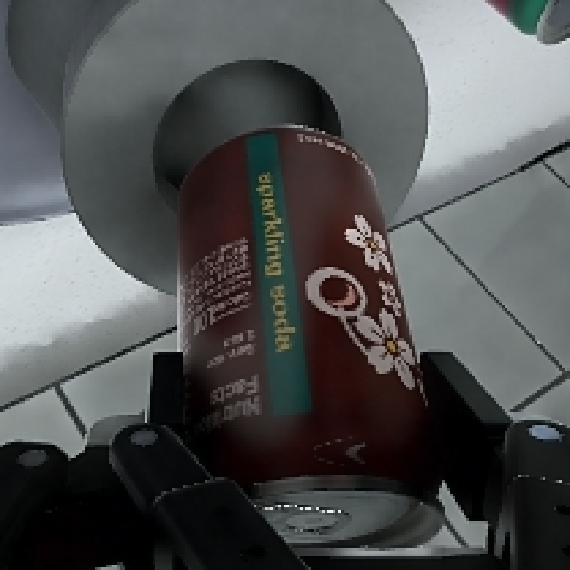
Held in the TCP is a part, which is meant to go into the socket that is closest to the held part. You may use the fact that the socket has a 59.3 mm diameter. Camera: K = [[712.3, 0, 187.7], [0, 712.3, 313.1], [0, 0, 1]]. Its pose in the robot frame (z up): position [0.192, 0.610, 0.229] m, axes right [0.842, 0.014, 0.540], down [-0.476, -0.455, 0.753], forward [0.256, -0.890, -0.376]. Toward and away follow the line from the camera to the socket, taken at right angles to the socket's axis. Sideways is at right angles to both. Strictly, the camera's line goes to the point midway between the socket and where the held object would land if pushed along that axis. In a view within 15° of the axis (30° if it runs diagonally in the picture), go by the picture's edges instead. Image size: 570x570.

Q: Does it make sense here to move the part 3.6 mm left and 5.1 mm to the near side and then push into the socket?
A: No. Tilt the part's tail end 12.0° right and 13.4° to the near side, pivoting on its leading end. Then make that move, and slide it straight in.
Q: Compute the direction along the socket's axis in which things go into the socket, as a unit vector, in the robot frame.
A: [0.40, -0.43, -0.81]
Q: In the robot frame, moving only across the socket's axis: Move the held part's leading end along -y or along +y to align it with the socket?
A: +y
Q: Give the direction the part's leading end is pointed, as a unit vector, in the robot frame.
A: [0.53, -0.14, -0.84]
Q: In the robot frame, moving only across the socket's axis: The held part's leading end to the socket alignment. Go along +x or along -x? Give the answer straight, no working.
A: -x
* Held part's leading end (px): (273, 184)
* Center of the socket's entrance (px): (247, 155)
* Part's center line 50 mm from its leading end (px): (288, 323)
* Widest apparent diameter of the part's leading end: 160 px
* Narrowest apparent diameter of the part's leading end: 114 px
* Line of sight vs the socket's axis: 27.5°
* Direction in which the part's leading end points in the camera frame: [-0.01, -0.82, 0.58]
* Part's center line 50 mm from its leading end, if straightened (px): (315, 280)
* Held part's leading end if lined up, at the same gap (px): (256, 175)
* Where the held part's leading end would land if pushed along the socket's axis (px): (264, 164)
